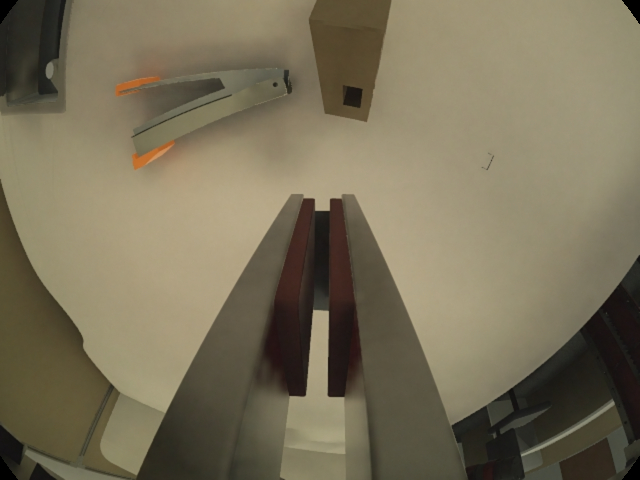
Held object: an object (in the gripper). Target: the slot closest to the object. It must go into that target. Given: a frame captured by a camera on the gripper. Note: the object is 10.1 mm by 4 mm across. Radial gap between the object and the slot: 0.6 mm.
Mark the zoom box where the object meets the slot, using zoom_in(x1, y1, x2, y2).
zoom_in(200, 0, 570, 370)
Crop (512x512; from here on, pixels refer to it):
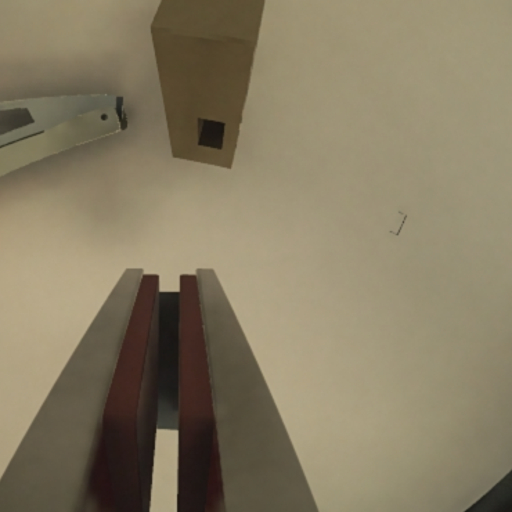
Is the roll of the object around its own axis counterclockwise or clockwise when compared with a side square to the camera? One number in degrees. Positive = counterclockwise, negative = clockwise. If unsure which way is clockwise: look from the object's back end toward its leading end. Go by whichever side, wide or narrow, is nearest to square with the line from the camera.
8.2
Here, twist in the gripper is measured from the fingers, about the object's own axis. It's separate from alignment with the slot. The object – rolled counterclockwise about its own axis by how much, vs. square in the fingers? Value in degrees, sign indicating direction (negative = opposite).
7.3
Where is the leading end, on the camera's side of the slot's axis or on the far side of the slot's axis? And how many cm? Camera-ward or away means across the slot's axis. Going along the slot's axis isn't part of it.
0.47 cm to the far side
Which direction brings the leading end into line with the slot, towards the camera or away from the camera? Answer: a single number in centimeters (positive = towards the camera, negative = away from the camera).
0.47
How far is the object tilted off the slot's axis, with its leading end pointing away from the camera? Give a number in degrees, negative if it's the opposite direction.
-1.3
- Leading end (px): x=172, y=292
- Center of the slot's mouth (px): x=210, y=134
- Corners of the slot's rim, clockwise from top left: x=197, y=117, x=225, y=123, x=221, y=149, x=197, y=144
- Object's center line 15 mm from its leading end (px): x=171, y=368
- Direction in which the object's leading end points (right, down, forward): [0.01, -1.00, -0.06]
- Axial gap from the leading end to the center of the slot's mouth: 3.27 cm
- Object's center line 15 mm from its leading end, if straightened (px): x=154, y=367
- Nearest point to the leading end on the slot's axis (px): x=172, y=290
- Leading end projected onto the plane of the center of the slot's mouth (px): x=208, y=144
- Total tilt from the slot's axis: 13.2°
